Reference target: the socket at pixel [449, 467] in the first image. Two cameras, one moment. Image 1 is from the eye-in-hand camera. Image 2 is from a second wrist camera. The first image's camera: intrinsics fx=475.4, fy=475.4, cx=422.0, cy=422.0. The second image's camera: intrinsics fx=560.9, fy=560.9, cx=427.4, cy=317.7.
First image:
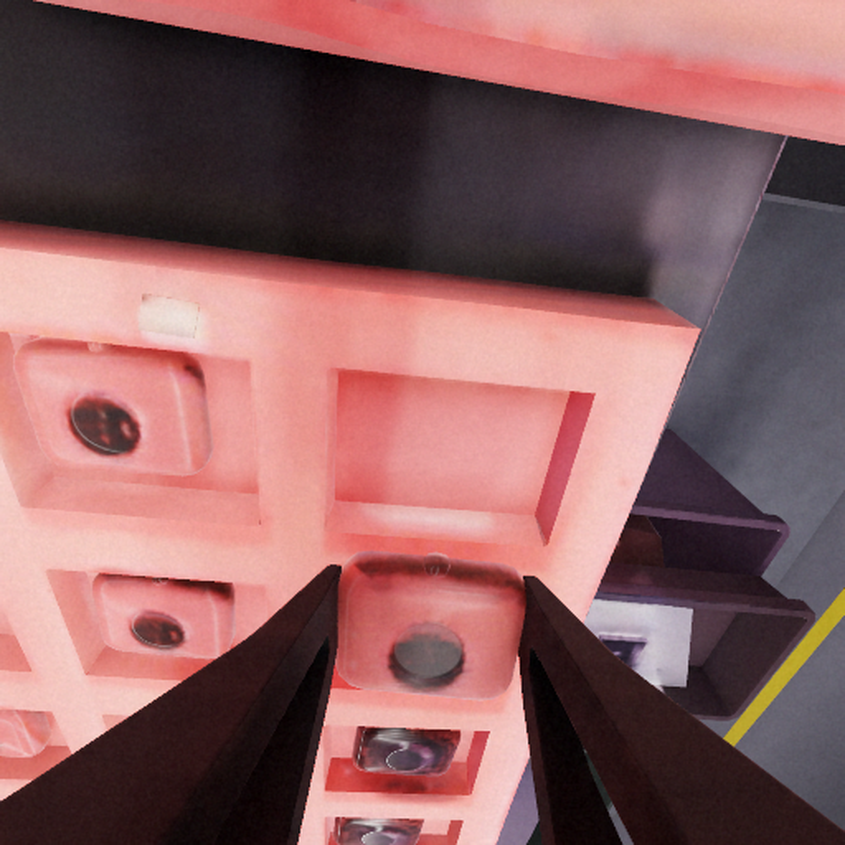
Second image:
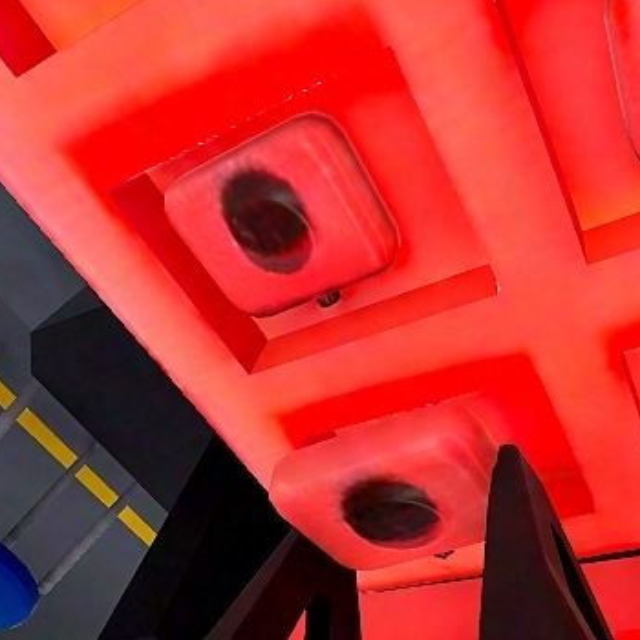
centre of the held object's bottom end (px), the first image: [428, 614]
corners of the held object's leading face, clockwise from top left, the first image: [343, 544], [529, 562], [505, 677], [339, 661]
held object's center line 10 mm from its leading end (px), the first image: [427, 648]
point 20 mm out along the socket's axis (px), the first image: [456, 520]
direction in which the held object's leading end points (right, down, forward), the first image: [0.03, -0.35, 0.94]
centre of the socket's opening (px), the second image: [450, 475]
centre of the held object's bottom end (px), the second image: [401, 476]
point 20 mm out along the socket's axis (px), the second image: [444, 547]
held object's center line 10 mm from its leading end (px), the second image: [400, 524]
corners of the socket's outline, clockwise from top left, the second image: [297, 438], [539, 373], [599, 511], [385, 551]
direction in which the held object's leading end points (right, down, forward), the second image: [-0.02, -0.64, 0.77]
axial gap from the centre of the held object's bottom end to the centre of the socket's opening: 22.6 mm
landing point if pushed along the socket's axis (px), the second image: [415, 397]
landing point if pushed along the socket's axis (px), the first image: [426, 546]
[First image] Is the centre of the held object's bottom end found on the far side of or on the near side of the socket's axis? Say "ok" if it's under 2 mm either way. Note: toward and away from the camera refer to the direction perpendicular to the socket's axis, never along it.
far side
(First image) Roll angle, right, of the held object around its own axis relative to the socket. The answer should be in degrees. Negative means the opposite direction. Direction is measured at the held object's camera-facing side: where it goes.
-1
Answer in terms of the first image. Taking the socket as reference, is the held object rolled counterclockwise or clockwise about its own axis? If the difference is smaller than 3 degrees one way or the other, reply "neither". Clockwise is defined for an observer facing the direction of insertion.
neither
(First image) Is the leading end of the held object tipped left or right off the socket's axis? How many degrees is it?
2 degrees right
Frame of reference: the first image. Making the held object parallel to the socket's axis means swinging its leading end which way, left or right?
left
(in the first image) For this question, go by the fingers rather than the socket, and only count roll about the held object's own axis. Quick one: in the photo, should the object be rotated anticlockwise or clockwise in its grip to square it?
It should be rotated anticlockwise in its grip.
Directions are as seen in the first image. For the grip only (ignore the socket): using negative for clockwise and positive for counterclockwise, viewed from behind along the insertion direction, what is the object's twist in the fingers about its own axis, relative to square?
-3°
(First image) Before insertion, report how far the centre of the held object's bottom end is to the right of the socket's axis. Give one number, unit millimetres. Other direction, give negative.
-7.6
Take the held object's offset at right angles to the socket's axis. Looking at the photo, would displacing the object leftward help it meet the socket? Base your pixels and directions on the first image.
No
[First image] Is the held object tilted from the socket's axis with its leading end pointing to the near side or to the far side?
far side
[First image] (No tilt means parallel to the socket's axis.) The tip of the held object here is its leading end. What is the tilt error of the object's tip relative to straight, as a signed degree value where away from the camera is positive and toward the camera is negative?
+8°
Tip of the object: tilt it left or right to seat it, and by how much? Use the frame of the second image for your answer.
Right by 7°
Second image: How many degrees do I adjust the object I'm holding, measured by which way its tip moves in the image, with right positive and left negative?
7°
